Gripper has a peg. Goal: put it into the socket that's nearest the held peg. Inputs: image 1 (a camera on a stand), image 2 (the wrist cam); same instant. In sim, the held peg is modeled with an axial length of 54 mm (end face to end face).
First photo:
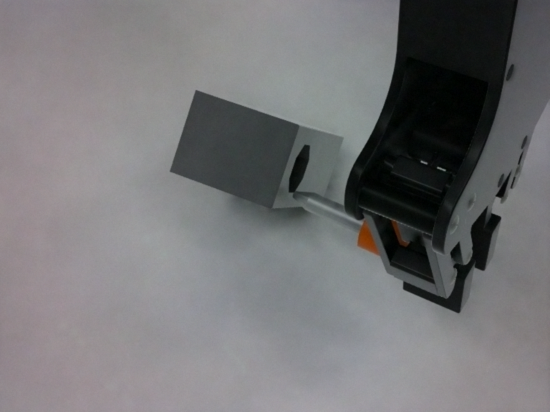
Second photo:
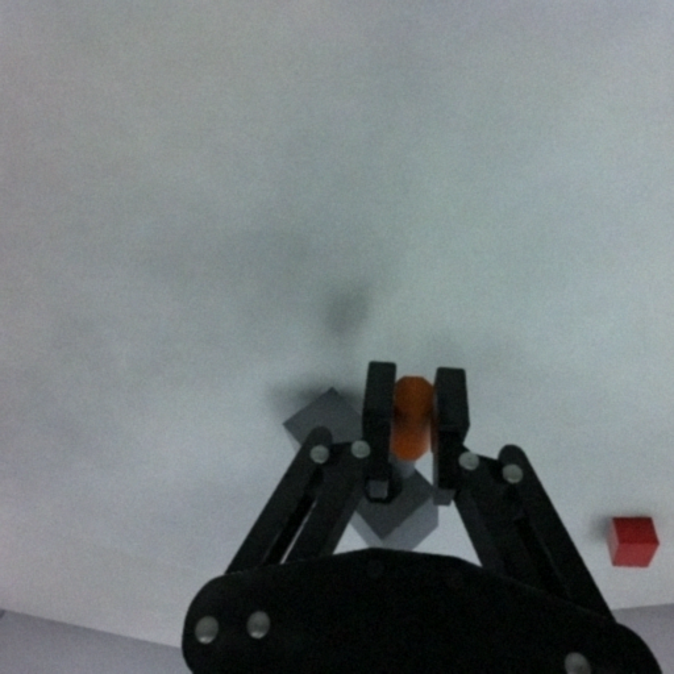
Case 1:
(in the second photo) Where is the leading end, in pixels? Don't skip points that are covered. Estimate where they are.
(405, 475)
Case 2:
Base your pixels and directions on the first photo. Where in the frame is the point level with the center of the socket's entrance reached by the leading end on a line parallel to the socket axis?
(287, 191)
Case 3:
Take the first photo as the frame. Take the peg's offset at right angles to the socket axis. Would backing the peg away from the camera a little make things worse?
No
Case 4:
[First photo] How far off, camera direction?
4.5 mm too close to the camera.
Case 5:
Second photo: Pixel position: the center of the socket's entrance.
(380, 482)
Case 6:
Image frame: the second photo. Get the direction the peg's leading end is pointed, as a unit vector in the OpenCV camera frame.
[0.06, 0.65, 0.76]
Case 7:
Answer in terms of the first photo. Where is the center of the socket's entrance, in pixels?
(299, 168)
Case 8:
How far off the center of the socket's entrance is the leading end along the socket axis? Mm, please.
2.2 mm
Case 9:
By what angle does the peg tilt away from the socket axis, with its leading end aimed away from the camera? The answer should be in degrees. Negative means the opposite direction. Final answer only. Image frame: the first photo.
+3
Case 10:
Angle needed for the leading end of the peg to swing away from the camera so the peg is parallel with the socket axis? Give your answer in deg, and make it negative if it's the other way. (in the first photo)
-3
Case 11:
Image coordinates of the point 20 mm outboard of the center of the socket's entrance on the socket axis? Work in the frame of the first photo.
(356, 189)
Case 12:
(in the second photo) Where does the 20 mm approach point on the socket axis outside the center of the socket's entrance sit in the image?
(375, 456)
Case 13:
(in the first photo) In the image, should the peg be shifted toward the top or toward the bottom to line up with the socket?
Toward the top
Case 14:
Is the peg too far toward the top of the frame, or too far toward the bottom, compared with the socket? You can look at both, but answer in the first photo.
Too far toward the bottom
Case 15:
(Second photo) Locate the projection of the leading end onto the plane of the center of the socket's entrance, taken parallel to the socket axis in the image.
(405, 478)
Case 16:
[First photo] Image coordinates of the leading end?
(293, 193)
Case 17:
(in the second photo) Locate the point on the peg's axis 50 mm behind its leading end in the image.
(412, 401)
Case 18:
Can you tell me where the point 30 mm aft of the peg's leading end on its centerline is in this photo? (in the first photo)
(378, 231)
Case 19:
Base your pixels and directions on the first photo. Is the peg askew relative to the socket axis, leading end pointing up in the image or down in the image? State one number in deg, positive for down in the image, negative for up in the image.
-4
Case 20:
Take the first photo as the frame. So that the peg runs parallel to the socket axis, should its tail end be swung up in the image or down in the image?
up
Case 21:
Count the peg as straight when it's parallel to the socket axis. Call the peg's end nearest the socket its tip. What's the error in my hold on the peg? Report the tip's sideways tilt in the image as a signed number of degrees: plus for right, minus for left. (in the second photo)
-5°
